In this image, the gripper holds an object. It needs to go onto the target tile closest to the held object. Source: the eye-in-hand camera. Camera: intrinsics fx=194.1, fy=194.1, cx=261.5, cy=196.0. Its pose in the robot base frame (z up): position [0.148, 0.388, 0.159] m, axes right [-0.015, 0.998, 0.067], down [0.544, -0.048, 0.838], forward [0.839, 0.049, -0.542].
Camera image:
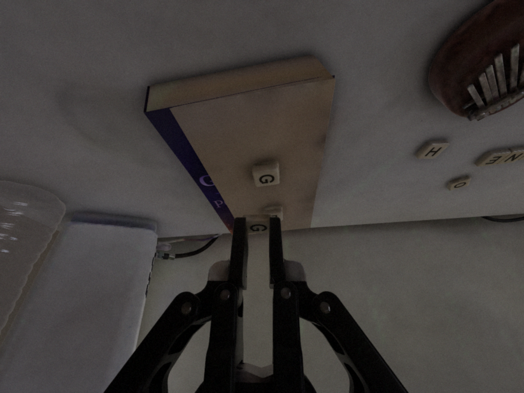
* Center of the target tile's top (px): (266, 178)
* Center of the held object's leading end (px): (257, 221)
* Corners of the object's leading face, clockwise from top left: (242, 214), (271, 213), (271, 226), (245, 227)
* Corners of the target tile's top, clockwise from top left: (251, 172), (278, 168), (279, 184), (256, 187)
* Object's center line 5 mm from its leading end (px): (257, 227)
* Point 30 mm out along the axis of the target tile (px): (270, 213)
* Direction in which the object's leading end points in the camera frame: [0.00, -0.82, 0.57]
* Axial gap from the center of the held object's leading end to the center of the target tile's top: 33 mm
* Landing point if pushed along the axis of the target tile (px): (255, 183)
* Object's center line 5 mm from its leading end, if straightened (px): (258, 227)
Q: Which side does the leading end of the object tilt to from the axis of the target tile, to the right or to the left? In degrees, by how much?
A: 4° right
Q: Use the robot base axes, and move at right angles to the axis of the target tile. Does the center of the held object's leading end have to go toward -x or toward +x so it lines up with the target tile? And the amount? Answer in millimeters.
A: 5 mm -x
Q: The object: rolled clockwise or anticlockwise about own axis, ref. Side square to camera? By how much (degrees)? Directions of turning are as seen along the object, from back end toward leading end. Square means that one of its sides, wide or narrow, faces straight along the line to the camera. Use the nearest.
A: 4° anticlockwise
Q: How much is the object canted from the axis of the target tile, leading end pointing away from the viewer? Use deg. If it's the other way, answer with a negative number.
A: 2
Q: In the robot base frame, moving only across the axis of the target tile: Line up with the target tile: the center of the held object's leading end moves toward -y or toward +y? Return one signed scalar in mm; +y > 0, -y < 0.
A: 9
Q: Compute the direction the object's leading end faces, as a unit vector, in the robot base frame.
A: [0.03, 0.07, -1.00]
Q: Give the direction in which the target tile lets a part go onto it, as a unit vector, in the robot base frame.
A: [0.00, 0.00, -1.00]
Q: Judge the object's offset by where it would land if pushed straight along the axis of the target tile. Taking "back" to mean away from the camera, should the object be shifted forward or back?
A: forward
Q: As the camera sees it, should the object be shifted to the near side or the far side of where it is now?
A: the near side
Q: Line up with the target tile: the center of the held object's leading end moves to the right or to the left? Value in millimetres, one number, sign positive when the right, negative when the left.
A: 9
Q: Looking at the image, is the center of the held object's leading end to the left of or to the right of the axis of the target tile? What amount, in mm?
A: 9 mm left
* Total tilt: 4°
